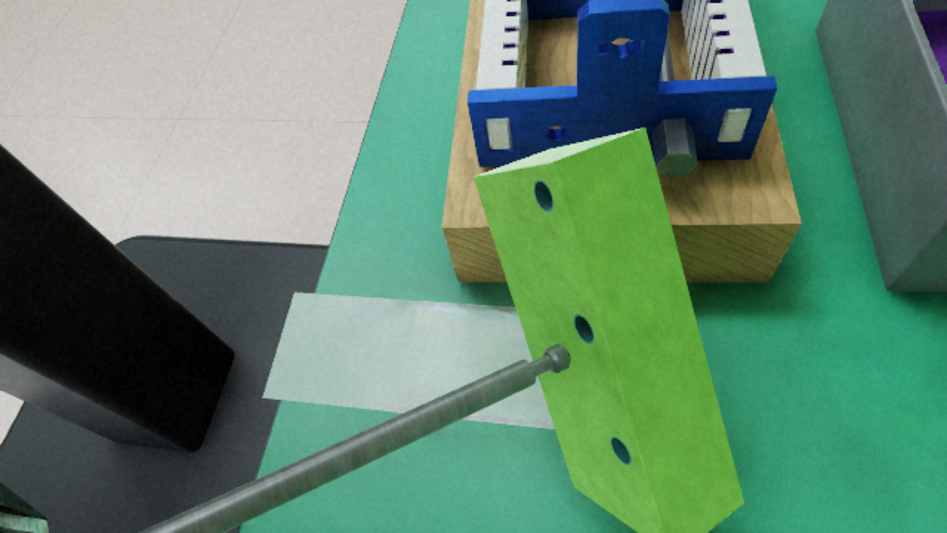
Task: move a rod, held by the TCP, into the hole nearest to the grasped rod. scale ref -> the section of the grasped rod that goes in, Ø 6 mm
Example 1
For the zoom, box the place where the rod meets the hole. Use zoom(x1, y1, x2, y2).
zoom(380, 250, 610, 480)
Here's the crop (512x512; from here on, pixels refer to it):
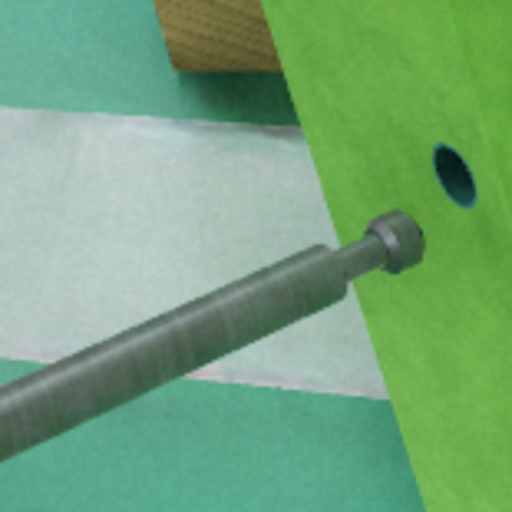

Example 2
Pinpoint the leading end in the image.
(411, 233)

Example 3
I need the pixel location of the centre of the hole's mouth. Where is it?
(454, 175)

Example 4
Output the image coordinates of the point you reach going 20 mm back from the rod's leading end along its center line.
(245, 311)

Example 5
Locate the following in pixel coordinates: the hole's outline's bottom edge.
(469, 204)

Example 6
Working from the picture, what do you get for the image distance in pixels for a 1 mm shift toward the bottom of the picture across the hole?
9.9

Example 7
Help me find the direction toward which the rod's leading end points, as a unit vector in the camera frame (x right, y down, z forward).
[0.85, -0.30, 0.43]

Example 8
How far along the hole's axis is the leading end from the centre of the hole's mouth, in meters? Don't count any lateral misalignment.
0.007 m

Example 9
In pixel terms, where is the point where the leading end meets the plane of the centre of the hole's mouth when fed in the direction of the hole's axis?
(467, 205)

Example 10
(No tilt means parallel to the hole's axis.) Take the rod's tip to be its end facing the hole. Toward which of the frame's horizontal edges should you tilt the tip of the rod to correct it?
Toward the top edge

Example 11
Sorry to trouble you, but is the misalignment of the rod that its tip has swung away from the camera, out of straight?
Yes

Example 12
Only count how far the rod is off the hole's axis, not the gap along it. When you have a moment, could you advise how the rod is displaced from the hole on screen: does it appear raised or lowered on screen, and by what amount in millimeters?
Lowered, 3 mm

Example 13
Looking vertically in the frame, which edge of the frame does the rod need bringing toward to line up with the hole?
The top edge

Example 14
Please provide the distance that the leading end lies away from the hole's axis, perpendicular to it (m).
0.003
